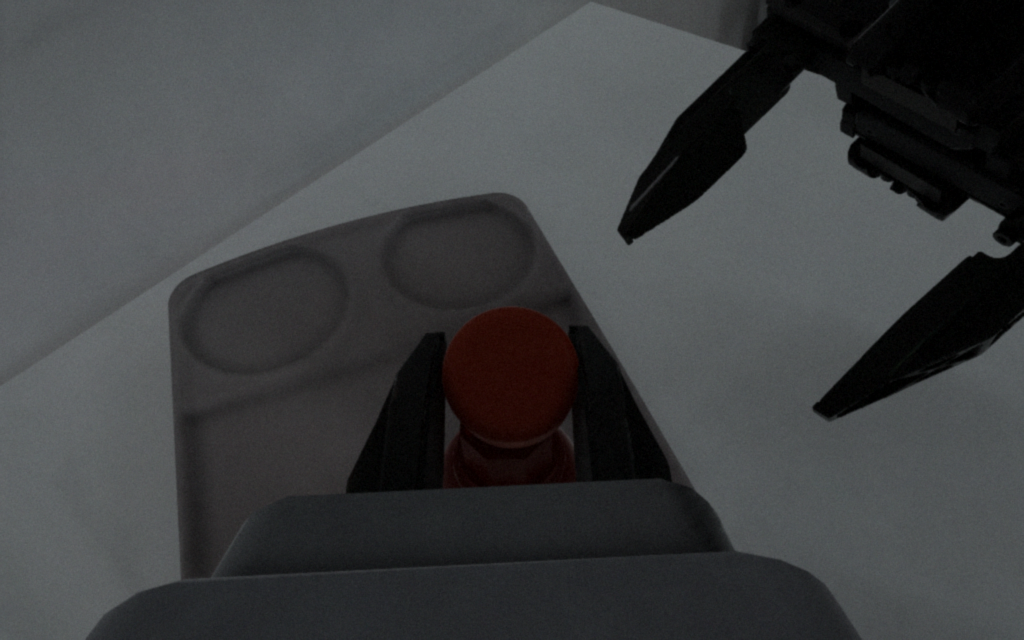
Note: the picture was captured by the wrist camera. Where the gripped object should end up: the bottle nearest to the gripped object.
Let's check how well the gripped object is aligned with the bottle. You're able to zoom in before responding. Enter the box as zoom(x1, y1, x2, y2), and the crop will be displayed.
zoom(390, 280, 610, 500)
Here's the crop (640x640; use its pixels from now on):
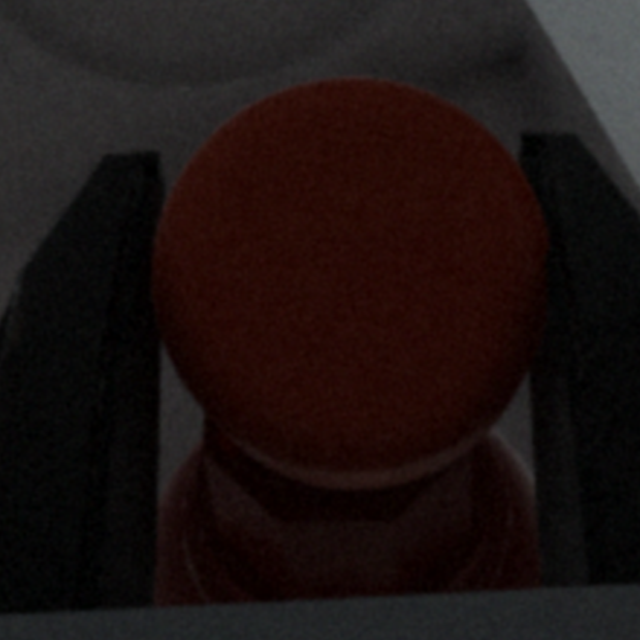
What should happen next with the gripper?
Swing the gripped object's top 24° further from the camera, pivoting on its bottom. Move the gripped object 0.20 cm to the left and 0.30 cm nearer to the camera. Then guide it straight on.
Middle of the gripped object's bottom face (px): (356, 307)
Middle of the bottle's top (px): (338, 398)
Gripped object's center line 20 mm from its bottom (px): (350, 263)
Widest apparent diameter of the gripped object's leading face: 359 px
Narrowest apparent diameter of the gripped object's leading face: 353 px
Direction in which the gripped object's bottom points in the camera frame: [0.02, 0.26, 0.96]
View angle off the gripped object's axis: 9°
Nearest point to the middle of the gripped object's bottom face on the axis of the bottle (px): (334, 338)
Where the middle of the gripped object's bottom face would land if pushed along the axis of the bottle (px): (359, 367)
